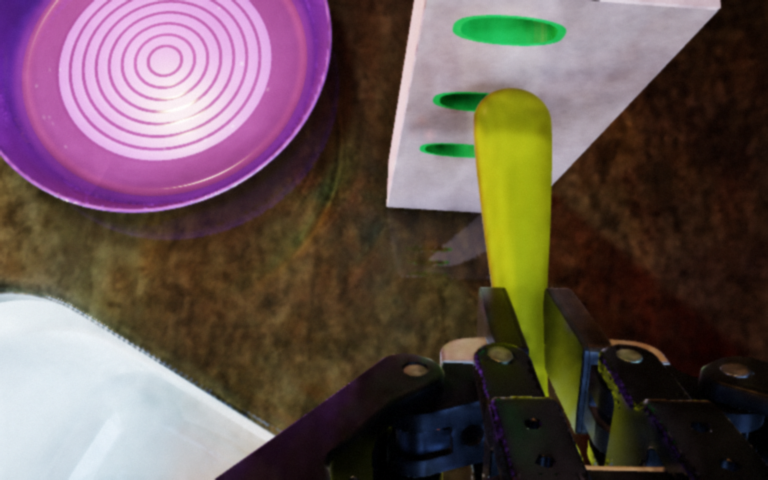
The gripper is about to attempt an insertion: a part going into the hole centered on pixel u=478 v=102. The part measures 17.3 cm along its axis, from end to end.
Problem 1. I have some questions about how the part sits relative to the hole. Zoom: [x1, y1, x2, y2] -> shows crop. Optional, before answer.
[330, 0, 750, 420]
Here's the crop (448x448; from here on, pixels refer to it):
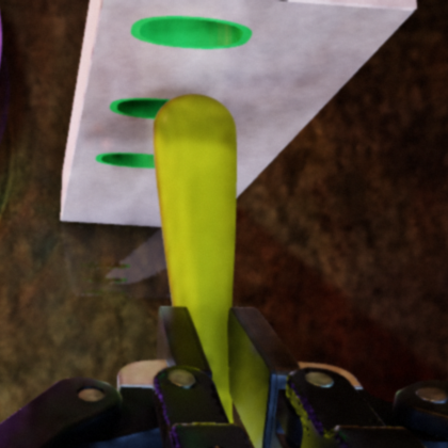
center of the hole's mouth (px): (158, 109)
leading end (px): (192, 94)
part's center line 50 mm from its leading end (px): (199, 273)
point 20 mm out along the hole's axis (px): (157, 170)
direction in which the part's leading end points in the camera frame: [-0.01, -0.99, 0.14]
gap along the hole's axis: 4 mm
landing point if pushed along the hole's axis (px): (192, 81)
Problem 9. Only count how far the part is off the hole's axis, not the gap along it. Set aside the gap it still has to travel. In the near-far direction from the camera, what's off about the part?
It's too near the camera.
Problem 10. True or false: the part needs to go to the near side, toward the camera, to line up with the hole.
False
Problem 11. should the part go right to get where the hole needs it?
no
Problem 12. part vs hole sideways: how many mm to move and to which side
10 mm, left
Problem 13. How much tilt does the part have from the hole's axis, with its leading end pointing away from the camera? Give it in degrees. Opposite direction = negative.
-7
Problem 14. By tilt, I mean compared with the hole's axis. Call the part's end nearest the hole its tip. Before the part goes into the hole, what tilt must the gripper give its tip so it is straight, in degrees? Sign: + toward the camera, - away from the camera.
-7°
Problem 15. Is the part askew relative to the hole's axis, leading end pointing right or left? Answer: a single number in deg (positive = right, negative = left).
-2
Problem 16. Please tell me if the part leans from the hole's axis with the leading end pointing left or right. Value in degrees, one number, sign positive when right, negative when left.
-2
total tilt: 7°
